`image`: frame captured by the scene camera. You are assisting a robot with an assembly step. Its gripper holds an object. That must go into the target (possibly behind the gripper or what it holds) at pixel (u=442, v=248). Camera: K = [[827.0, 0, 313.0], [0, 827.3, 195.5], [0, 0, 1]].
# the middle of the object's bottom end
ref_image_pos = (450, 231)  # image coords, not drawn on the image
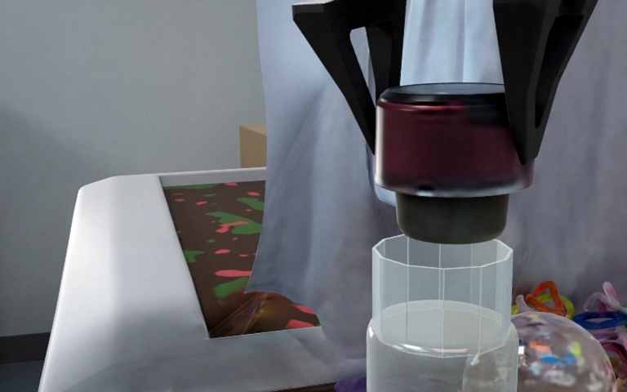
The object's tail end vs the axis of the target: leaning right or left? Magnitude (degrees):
Right, 0.1°
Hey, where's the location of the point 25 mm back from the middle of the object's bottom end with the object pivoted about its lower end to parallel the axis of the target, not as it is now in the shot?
(451, 177)
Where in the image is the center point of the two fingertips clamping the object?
(451, 157)
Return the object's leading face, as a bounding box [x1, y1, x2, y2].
[400, 219, 502, 245]
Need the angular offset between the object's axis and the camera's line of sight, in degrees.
75.2°
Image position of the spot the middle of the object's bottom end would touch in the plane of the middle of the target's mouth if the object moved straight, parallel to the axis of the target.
(450, 244)
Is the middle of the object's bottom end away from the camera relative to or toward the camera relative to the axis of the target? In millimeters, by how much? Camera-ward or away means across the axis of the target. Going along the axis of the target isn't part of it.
Away, 8 mm
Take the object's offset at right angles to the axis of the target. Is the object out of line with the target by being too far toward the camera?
No
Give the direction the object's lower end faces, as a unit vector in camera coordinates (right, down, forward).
[0.02, 0.98, 0.21]
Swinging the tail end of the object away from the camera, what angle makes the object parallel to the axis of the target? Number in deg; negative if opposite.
+0.4
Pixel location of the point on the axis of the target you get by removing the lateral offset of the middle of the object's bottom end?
(442, 236)
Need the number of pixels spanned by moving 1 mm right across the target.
2.3
